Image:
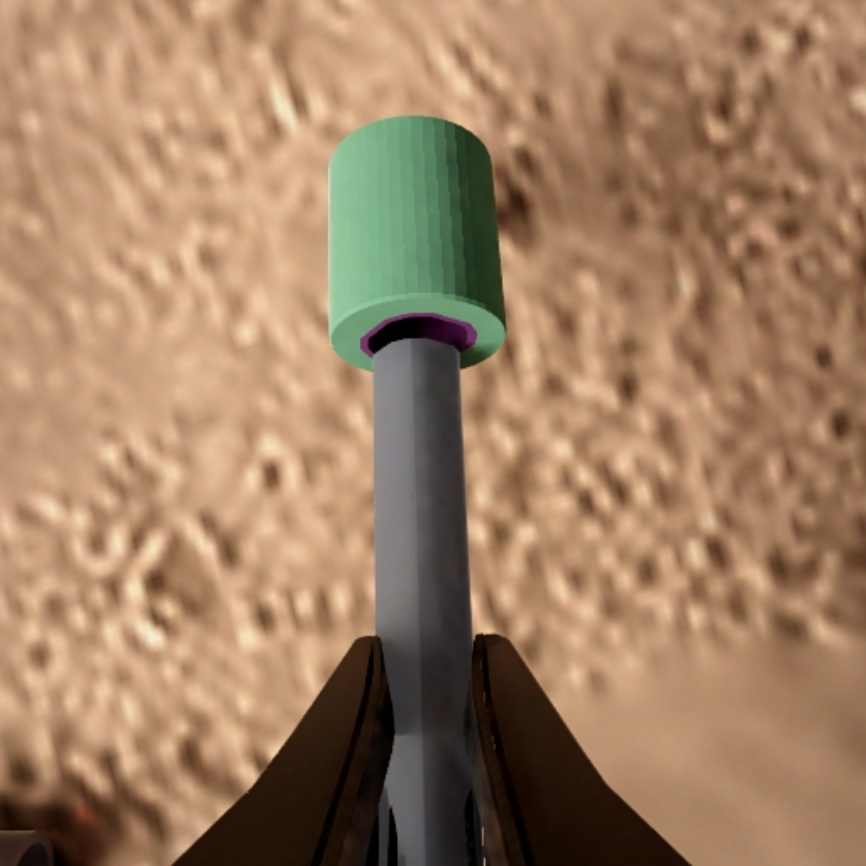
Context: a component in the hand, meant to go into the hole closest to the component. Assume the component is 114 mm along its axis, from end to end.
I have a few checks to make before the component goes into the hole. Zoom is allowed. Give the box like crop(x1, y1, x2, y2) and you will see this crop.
crop(180, 270, 660, 750)
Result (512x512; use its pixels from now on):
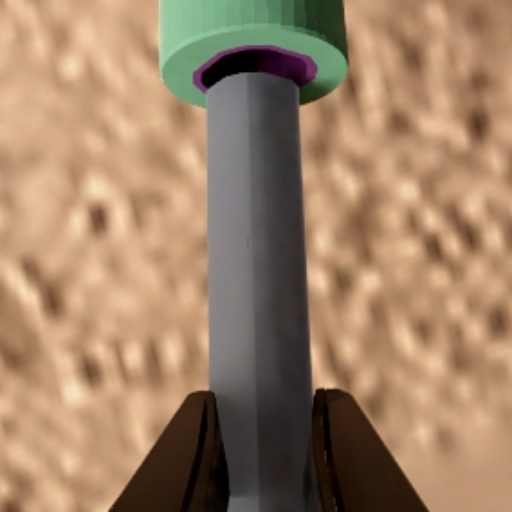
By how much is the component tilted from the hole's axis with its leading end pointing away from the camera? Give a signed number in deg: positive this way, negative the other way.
-1
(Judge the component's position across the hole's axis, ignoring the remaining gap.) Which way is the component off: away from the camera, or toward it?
away
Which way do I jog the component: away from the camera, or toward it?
toward
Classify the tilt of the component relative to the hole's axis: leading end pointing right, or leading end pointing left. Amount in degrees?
right, 1°
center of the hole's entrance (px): (254, 75)
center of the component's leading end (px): (251, 92)
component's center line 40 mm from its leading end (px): (260, 401)
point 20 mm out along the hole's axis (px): (261, 224)
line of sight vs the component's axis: 66°
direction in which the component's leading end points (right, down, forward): [-0.03, -0.95, 0.32]
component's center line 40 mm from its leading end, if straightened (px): (265, 401)
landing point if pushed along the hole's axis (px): (251, 89)
